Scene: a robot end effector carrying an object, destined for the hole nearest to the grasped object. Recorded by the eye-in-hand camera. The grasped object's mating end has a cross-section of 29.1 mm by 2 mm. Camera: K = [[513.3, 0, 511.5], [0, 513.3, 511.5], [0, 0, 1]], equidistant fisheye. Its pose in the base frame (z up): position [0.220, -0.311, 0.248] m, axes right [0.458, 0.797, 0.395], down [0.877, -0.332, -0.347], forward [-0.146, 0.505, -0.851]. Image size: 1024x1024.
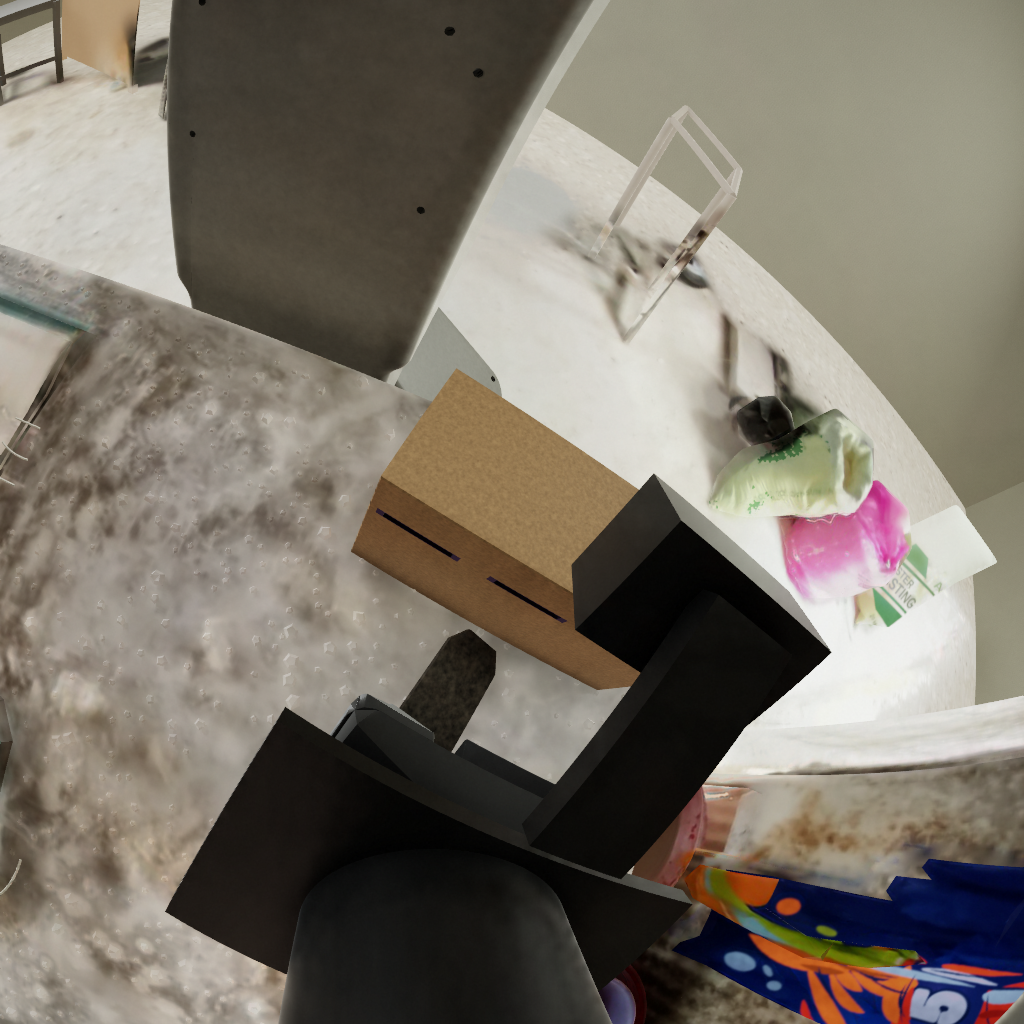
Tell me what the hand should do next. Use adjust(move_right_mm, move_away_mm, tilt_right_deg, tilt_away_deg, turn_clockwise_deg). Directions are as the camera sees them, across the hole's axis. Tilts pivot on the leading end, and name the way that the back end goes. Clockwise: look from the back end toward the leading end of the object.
adjust(9.9, -10.0, 6, 0, -19)
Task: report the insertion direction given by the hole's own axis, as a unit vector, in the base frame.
[-0.58, 0.81, 0.00]
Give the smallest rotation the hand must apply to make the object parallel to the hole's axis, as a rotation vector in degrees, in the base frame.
[-1, -1, 6]
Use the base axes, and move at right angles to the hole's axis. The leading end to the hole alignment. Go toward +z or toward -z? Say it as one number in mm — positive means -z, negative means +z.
-12.4
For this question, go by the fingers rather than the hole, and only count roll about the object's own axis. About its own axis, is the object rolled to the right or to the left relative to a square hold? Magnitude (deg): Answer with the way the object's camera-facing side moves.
right, 17°
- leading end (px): x=482, y=640
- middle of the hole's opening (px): x=527, y=600
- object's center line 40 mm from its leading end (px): x=430, y=723
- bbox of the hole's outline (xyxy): [493, 580, 561, 619]
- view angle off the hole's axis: 69°
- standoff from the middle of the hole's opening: 20.2 mm
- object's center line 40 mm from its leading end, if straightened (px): x=440, y=729
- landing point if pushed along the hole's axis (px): x=501, y=598
